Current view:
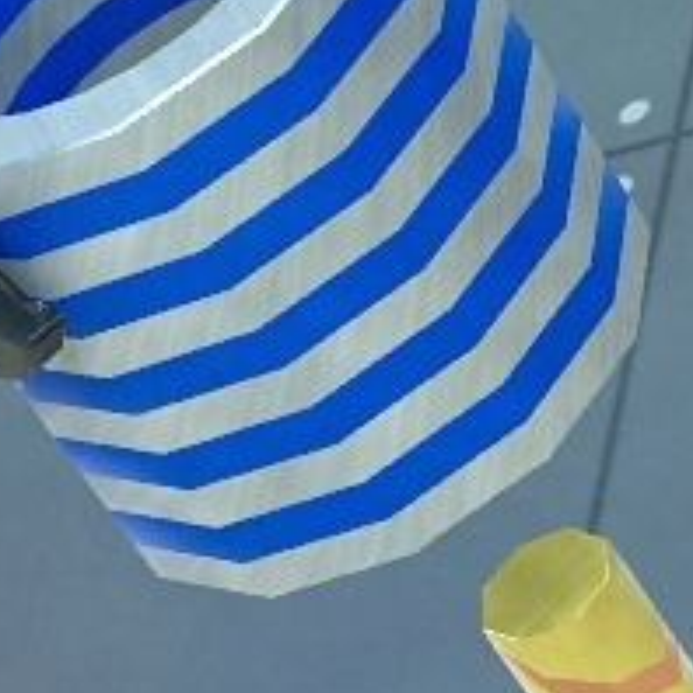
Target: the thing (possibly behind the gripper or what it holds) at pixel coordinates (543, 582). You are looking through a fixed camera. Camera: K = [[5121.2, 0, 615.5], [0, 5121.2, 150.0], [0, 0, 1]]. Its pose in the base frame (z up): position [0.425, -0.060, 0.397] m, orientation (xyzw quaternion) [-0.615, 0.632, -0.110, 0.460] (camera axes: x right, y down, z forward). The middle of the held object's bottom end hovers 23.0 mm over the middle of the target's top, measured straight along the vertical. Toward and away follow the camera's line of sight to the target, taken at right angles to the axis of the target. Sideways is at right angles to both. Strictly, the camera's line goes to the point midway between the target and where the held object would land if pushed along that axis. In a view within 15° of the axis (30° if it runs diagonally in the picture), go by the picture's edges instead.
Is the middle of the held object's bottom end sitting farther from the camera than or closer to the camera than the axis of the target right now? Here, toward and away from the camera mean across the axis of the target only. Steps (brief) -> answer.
Lower end at (381, 370), target at (543, 582)
Gap along the axis ≈ 23.0 mm
Pushed straight on, it lands at (516, 565)
Its miss has a component of 28.6 px farther from the camera
Scale that way ≈ 7.56 px/mm
Offset = 28.6 / 7.56 = 3.8 mm
So: Farther
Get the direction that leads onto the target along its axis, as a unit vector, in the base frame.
[0.00, 0.00, -1.00]
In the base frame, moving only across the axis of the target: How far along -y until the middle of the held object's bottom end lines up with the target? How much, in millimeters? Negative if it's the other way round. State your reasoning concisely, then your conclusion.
Move right ≈ 1.0 mm, along [0.57, -0.82, 0.00]
Move farther from the camera ≈ -3.8 mm, along [0.82, 0.57, 0.00]
y: 1.0 × -0.82 + -3.8 × 0.57 = -3.0 mm
So: 3.0
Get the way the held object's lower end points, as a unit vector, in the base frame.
[-0.02, -0.01, -1.00]
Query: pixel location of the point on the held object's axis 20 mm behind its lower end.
(255, 187)
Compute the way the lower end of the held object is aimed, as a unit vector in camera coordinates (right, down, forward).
[0.45, 0.71, 0.54]
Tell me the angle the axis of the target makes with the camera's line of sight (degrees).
53
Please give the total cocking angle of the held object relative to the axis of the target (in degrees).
1
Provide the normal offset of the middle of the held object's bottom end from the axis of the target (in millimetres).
3.9
